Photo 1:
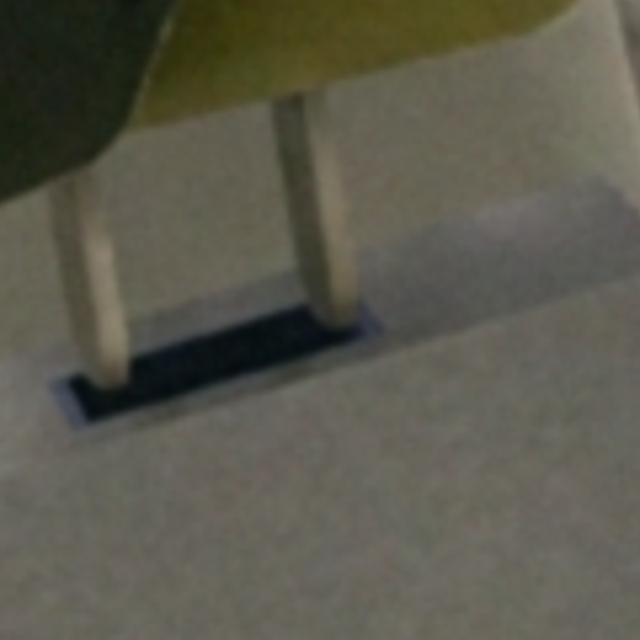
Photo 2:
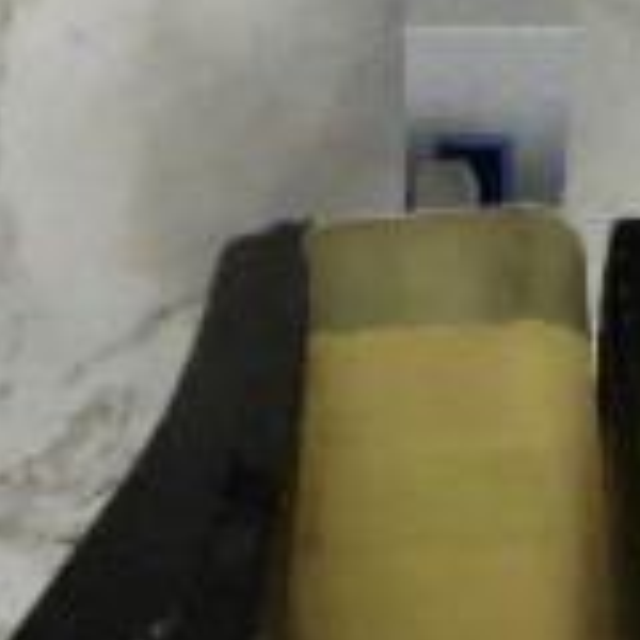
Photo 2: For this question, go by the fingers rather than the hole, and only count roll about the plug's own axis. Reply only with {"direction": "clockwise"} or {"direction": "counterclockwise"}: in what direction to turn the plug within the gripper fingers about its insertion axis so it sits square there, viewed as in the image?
{"direction": "clockwise"}

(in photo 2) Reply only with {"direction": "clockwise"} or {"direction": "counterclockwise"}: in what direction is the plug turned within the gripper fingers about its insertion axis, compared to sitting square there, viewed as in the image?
{"direction": "counterclockwise"}

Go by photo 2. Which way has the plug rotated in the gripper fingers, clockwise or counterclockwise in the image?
Counterclockwise

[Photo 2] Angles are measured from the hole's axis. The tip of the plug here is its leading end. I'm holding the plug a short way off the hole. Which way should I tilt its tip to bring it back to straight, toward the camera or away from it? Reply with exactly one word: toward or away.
away

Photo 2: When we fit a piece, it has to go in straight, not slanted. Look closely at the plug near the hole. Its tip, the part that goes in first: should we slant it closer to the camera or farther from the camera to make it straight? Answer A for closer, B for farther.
B

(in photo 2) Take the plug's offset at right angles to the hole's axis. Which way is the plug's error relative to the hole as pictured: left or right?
Left

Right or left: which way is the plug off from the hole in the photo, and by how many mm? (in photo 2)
Left, 2.1 mm

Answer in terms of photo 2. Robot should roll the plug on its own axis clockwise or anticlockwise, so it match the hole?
clockwise
